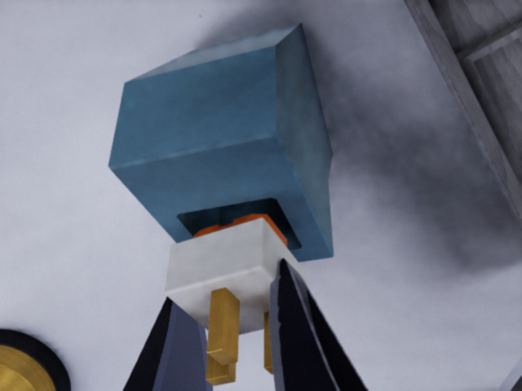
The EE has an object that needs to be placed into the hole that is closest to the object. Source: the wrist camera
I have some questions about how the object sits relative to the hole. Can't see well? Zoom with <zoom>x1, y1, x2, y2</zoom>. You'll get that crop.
<zoom>90, 111, 370, 391</zoom>
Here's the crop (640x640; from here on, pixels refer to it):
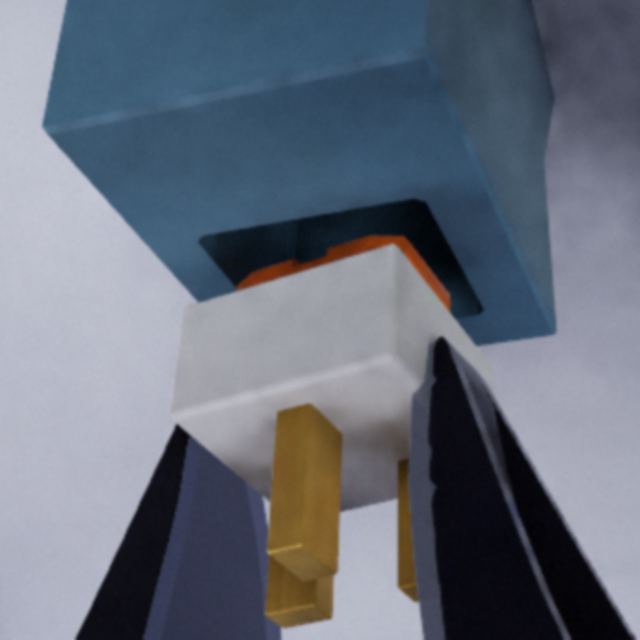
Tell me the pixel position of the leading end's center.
(343, 288)
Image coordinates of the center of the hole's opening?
(346, 277)
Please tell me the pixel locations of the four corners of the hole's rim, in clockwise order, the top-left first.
(193, 237), (423, 196), (486, 313), (283, 344)
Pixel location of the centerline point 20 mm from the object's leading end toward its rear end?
(338, 443)
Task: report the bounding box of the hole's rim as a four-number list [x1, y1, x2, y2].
[193, 196, 486, 344]
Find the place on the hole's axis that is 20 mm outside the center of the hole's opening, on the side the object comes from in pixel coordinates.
(342, 435)
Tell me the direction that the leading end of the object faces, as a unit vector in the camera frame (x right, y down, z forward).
[0.01, -0.76, 0.65]
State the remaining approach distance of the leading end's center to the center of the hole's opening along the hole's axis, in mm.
3.5 mm
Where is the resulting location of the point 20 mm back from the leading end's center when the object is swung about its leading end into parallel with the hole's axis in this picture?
(338, 453)
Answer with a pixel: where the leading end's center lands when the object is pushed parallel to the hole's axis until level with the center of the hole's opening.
(344, 262)
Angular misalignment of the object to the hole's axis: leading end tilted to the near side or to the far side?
far side
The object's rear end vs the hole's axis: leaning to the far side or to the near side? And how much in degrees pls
6 degrees to the near side
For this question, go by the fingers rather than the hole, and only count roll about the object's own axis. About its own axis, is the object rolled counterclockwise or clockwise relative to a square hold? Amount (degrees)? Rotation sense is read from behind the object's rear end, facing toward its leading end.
0 degrees
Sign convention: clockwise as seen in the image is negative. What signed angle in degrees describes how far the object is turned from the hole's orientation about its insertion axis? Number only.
8
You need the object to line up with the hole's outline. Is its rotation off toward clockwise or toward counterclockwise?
It's off toward counterclockwise.
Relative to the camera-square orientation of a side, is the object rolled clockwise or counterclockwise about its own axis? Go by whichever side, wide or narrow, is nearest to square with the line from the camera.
counterclockwise
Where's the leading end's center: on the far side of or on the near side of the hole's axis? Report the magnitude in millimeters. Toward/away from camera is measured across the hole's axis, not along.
3.4 mm to the near side
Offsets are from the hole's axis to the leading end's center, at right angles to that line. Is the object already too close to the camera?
Yes
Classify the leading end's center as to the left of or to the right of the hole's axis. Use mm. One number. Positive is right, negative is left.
-0.3
